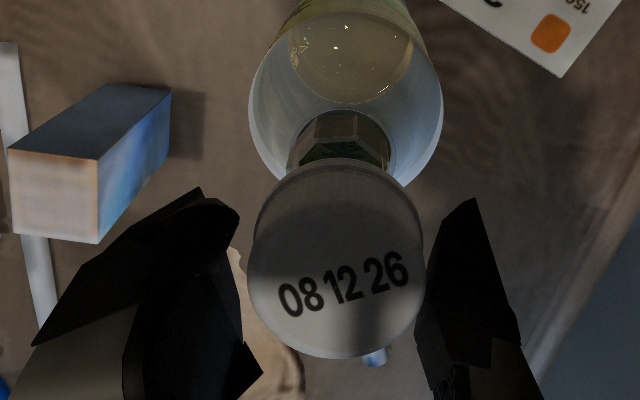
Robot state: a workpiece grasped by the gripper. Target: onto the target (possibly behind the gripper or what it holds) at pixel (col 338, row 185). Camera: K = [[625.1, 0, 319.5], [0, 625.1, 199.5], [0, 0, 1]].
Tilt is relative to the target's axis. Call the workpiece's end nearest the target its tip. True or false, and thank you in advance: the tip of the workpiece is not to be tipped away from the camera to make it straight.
True
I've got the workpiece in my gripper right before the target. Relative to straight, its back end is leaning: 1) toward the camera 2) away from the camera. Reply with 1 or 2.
1
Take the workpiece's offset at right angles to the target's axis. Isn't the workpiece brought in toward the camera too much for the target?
Yes
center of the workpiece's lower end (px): (338, 233)
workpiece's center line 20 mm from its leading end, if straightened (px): (335, 290)
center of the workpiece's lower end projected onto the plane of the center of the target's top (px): (342, 174)
